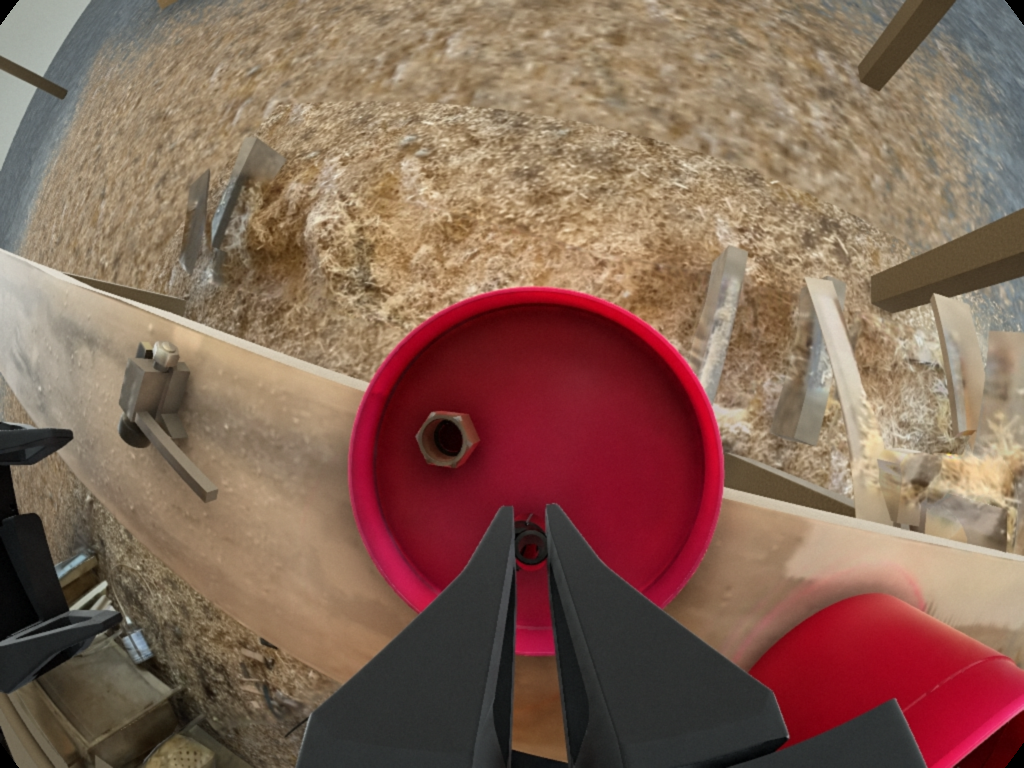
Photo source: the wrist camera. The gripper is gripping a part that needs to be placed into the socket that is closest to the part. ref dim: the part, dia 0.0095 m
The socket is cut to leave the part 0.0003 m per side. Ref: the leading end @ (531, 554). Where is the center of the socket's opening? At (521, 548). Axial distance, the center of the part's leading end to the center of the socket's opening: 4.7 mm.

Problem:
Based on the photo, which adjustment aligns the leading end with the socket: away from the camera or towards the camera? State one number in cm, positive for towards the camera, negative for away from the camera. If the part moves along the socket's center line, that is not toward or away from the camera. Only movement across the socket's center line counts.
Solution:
-0.1

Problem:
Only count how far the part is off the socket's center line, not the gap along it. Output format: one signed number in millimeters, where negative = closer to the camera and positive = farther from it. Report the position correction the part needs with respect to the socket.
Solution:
1

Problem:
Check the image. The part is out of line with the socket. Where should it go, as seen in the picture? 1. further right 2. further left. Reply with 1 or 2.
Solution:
2

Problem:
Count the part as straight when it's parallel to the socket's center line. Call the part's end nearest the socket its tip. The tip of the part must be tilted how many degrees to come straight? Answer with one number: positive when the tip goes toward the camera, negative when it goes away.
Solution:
+30°

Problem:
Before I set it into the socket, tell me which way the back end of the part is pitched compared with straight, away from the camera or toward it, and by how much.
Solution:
Toward the camera by 30°
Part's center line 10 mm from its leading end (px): (531, 549)
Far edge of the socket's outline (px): (515, 563)
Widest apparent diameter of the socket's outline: 34 px
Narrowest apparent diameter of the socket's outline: 31 px
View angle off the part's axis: 8°
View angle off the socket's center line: 22°
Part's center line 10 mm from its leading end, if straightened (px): (526, 568)
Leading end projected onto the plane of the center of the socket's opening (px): (533, 549)
